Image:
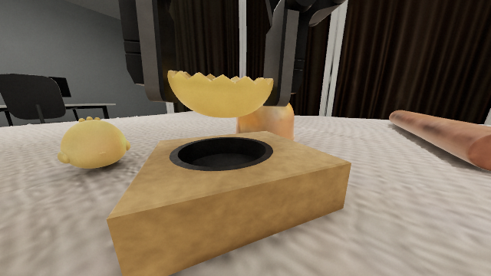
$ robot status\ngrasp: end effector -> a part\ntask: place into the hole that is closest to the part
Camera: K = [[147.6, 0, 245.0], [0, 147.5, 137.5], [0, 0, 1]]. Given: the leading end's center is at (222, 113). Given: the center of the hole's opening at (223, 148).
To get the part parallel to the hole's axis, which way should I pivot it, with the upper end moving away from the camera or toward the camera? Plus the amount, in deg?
away, 9°
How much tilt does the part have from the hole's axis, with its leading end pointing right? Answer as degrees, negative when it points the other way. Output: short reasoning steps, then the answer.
Leading end at (222, 113)
10 mm back along its center line: (223, 93)
If it were straight, that would be at (222, 93)
The difference has a component of 1.1 px right
At about 2.04 px/mm, that's 1.1 / 2.04 = 0.5 mm
Its upper end leans asin(0.5 / 10) = 3° that way, so its leading end points left
=> -3
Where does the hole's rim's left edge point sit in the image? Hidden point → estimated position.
(179, 151)
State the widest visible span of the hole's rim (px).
88 px
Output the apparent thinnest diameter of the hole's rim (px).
28 px
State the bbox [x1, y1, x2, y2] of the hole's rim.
[178, 138, 266, 166]
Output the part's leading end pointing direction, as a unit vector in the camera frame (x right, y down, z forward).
[-0.07, 0.92, 0.38]
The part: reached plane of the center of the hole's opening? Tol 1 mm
no
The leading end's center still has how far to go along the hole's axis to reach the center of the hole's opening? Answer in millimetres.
18.8 mm
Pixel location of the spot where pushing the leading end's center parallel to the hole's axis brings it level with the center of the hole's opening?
(224, 148)
